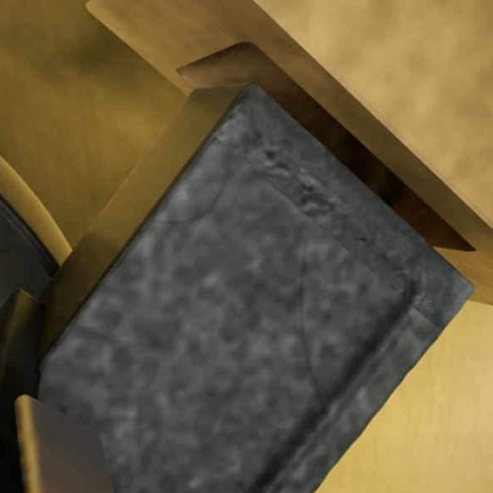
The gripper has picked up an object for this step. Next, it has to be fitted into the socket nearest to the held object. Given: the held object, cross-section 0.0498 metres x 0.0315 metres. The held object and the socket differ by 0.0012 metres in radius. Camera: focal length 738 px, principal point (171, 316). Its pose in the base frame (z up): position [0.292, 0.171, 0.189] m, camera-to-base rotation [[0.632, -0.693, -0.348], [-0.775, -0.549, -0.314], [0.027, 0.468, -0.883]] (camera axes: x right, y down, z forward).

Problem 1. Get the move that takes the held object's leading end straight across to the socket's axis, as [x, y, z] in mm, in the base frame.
[-2.3, 2.2, -5.4]

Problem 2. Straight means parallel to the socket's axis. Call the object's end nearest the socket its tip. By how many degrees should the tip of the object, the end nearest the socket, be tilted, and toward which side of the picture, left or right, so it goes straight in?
3° to the left

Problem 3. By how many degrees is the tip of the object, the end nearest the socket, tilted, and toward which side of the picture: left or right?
3° to the right

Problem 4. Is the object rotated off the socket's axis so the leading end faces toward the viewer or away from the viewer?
toward

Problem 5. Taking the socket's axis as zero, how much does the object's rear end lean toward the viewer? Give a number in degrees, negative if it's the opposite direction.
-5

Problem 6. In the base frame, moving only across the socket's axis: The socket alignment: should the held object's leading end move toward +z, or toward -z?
-z

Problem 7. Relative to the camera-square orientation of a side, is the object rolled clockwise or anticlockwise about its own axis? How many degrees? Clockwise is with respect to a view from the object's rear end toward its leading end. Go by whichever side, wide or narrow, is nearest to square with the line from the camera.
24° clockwise

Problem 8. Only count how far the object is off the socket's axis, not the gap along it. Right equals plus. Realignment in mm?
-4.2 mm

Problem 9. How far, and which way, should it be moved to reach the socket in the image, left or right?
4.2 mm left

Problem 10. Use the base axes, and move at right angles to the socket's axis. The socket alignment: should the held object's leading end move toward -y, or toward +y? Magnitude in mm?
2.2 mm +y

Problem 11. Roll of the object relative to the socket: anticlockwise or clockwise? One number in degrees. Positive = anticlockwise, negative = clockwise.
0

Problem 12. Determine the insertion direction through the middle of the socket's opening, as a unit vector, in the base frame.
[0.92, 0.00, -0.39]

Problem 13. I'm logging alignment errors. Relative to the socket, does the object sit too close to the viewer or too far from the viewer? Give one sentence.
It sits too close to the viewer.

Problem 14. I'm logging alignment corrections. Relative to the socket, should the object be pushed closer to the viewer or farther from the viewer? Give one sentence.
It should be pushed farther from the viewer.
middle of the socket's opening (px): (319, 156)
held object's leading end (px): (332, 181)
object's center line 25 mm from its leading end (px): (239, 301)
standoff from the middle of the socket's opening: 3.8 mm
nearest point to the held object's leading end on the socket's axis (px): (307, 174)
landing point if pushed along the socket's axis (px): (345, 163)
